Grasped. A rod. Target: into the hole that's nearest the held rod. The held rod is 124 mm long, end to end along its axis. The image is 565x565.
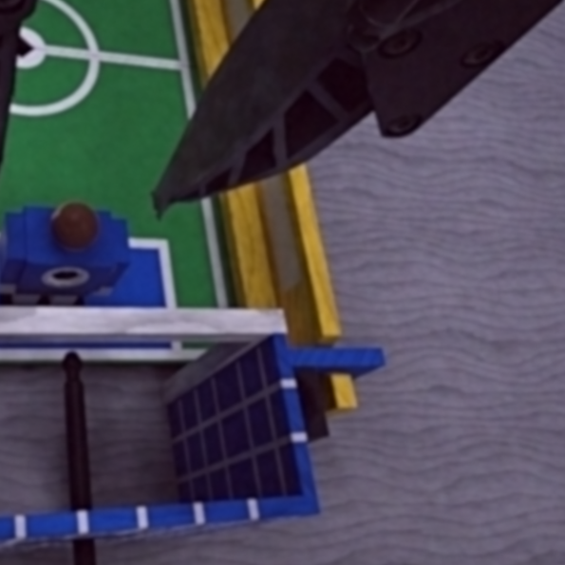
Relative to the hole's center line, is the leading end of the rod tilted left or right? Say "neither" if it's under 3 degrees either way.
neither
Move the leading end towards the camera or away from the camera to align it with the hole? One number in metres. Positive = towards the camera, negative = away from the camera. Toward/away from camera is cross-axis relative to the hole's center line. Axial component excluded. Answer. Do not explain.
-0.0015
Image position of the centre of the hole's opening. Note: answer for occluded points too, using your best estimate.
[65, 277]
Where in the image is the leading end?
[71, 351]
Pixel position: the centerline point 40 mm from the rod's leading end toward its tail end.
[82, 520]
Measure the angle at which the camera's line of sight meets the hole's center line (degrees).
66.8 degrees
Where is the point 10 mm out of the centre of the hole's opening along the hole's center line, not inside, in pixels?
[68, 313]
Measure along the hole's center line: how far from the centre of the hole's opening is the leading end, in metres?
0.0205 m
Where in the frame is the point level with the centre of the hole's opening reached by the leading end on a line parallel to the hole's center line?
[65, 275]
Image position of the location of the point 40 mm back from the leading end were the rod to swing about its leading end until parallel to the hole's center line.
[84, 520]
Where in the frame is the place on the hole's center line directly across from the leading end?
[71, 353]
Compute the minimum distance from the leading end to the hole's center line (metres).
0.0015 m
